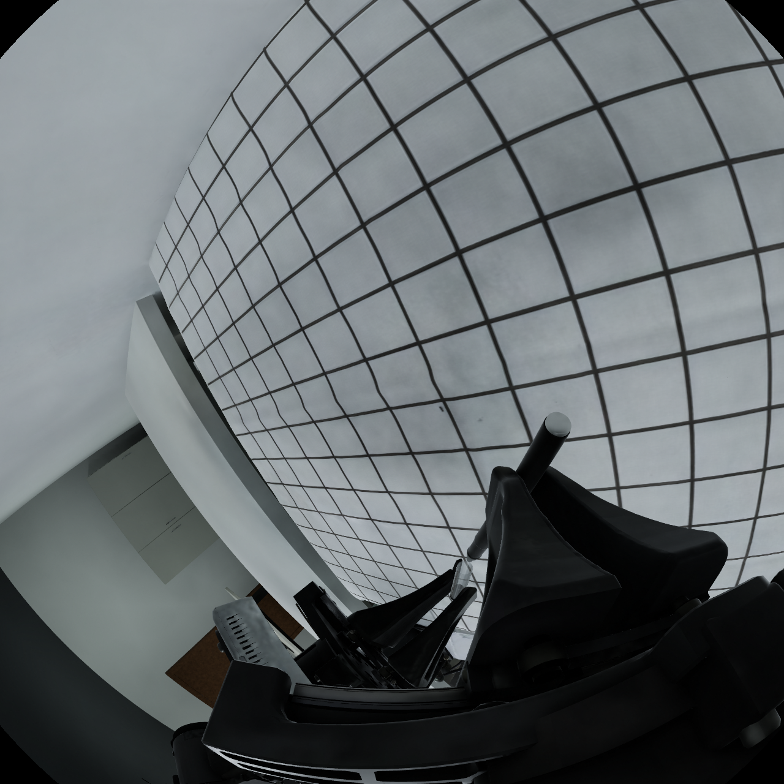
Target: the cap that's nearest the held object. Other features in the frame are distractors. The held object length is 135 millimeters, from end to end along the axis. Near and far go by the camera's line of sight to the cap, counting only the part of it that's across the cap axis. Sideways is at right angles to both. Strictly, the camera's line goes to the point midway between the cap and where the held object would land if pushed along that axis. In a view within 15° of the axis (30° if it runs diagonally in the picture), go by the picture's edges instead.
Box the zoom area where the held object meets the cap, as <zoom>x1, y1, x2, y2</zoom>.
<zoom>420, 500, 520, 600</zoom>
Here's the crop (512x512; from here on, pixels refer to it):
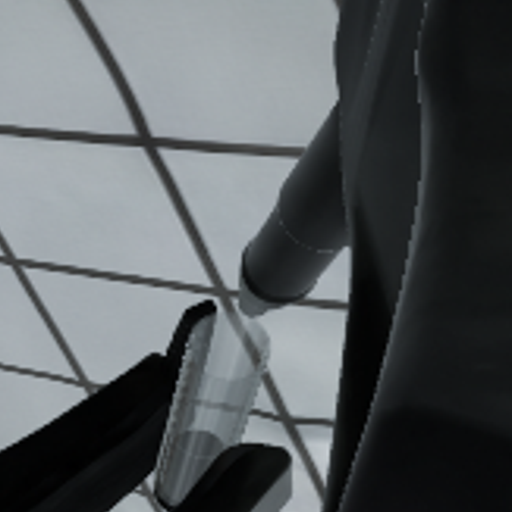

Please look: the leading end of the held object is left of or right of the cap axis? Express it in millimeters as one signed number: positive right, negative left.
+1.1

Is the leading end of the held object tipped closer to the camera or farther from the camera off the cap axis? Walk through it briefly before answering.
Leading end at (252, 303)
30 mm back along its center line: (309, 227)
If it were straight, that would be at (293, 160)
The difference has a component of 56.3 px closer to the camera
At about 8.07 px/mm, that's 56.3 / 8.07 = 7.0 mm
Its rear end leans asin(7.0 / 30) = 13° that way, so its leading end points farther from the camera
Answer: farther

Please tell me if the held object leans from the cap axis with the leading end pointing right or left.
left

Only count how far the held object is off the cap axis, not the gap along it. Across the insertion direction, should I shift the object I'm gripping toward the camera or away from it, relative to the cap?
I should shift it toward the camera.

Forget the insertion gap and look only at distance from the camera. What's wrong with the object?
Too far from the camera.

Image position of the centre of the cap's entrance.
(229, 345)

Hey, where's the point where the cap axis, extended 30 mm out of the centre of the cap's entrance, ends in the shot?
(267, 211)

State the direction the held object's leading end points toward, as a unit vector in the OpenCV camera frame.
[0.00, 0.66, 0.75]

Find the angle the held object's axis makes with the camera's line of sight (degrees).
18

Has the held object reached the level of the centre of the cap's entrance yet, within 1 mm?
no

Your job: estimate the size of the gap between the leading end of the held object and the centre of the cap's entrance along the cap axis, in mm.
6.8

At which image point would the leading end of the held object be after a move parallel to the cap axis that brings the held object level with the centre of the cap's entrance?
(244, 331)
